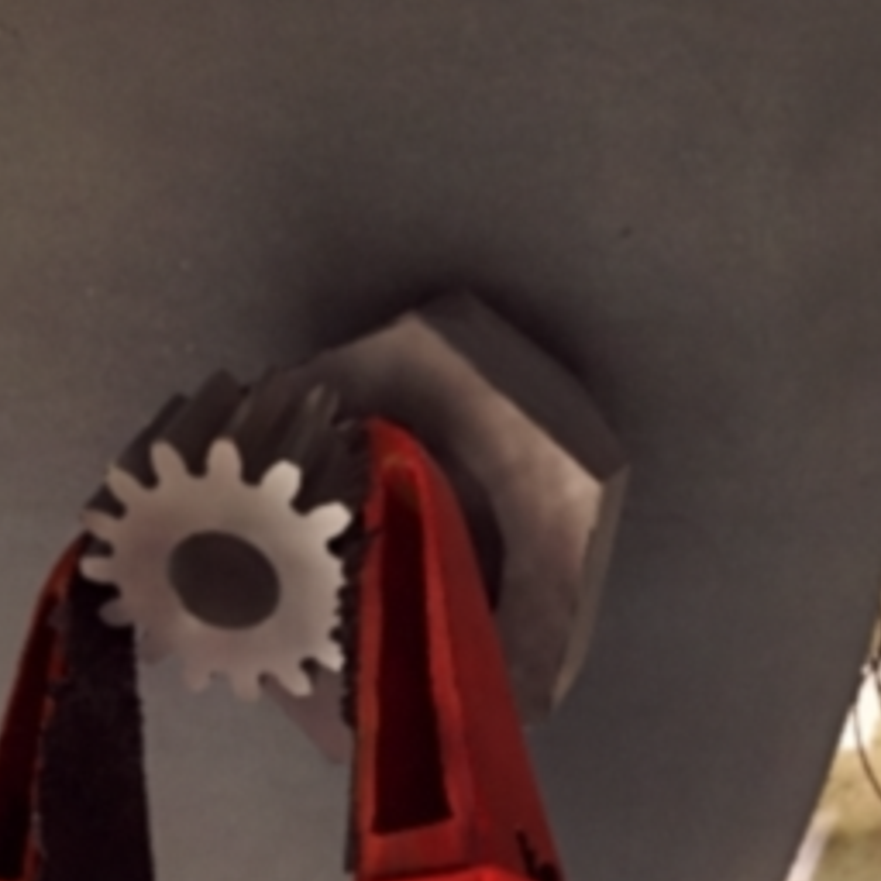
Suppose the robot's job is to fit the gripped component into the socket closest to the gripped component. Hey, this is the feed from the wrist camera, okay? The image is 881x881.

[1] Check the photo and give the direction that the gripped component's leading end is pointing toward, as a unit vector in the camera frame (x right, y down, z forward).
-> [0.30, -0.41, 0.86]

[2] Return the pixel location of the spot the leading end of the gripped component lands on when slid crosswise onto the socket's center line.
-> [343, 568]

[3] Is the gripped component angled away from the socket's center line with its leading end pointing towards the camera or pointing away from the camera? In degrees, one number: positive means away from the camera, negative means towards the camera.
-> 5

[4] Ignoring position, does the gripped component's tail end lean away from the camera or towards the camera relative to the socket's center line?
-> Towards

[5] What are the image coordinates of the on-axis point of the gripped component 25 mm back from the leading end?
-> [223, 580]

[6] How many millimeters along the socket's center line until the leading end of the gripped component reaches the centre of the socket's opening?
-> 11.8 mm

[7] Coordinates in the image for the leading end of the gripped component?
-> [270, 492]

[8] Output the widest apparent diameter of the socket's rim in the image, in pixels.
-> 267 px

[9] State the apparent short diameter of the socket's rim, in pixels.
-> 242 px

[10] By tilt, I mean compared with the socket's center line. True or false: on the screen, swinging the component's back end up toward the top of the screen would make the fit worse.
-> False

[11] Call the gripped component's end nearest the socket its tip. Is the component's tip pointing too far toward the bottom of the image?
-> No

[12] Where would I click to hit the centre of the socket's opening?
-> [374, 554]

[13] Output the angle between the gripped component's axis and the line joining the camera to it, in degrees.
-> 32 degrees

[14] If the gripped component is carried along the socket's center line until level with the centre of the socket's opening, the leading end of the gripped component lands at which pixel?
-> [305, 483]

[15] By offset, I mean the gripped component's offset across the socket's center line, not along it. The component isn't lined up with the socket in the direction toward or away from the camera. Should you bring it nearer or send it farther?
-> Nearer

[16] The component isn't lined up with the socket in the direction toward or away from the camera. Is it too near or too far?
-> Too far

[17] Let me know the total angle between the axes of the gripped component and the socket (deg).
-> 25 degrees
